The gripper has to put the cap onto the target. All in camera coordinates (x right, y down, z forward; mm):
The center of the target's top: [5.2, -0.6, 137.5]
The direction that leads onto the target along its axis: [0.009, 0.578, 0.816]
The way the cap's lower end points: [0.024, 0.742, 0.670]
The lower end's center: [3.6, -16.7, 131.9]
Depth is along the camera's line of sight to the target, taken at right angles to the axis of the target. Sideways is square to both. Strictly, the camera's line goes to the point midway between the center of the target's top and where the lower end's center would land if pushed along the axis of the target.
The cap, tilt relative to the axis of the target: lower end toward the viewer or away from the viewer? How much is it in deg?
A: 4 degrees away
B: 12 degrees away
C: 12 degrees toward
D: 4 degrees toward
C
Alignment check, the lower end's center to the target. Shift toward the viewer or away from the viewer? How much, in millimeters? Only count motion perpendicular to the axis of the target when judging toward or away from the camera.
toward, 9.9 mm
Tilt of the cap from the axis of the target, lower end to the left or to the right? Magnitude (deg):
right, 1 degree
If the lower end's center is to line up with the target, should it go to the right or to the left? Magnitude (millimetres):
right, 1.8 mm
